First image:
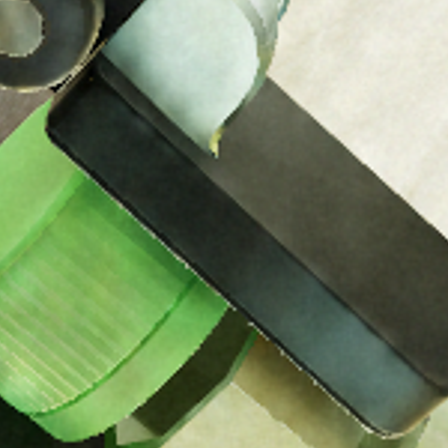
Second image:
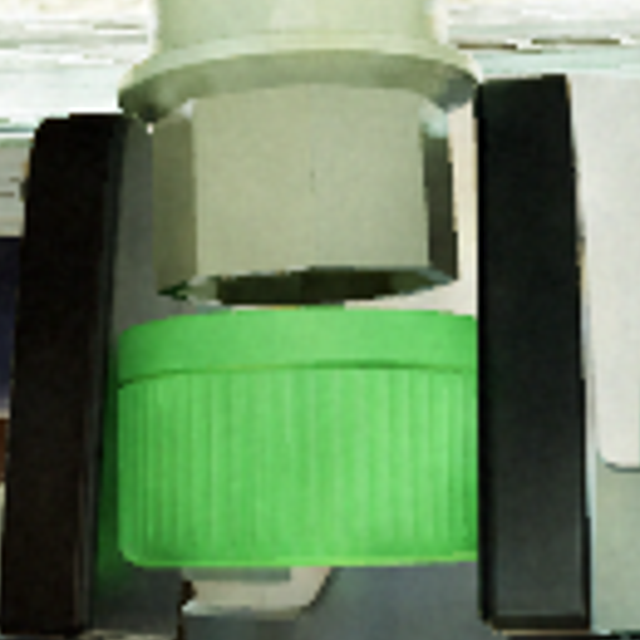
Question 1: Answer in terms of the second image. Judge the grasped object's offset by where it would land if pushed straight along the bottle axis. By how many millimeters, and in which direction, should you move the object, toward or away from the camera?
2.0 mm away from the camera
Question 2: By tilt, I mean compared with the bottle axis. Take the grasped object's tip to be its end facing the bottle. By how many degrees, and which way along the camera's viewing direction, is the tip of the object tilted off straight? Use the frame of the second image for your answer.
2.0° away from the camera
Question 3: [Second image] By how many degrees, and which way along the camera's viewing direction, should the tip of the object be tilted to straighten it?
2.0° toward the camera
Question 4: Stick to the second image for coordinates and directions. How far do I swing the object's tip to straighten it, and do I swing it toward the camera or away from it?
2.0°, toward the camera
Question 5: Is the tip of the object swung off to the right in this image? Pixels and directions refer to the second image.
Yes.
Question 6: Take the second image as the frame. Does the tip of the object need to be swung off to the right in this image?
No.
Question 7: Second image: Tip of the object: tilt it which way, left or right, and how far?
1.6° to the left
